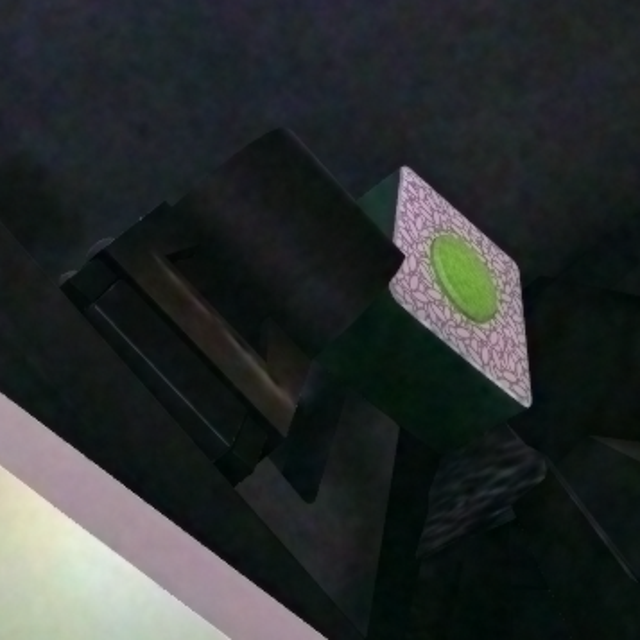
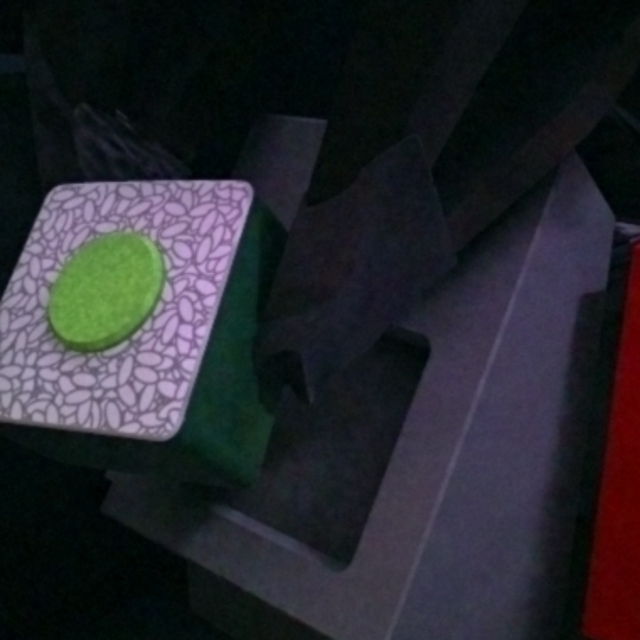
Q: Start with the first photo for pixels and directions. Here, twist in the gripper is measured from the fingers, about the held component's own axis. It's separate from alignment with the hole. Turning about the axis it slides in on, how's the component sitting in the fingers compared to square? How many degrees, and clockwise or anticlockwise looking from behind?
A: 16 degrees anticlockwise
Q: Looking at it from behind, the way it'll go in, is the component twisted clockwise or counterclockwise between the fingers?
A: counterclockwise
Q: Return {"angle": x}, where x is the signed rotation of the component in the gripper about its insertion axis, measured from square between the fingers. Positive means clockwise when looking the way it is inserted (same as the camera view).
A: {"angle": -16}
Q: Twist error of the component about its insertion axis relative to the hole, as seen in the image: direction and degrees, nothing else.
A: counterclockwise 14°
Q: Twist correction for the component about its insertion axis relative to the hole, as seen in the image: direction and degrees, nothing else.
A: clockwise 14°
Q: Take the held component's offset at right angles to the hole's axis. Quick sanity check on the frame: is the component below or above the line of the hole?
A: Below
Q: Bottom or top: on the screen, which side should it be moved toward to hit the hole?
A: top
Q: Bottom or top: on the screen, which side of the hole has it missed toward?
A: bottom
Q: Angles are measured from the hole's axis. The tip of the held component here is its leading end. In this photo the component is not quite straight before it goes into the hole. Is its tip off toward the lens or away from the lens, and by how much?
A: Away from the lens, 11°
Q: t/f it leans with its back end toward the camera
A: true
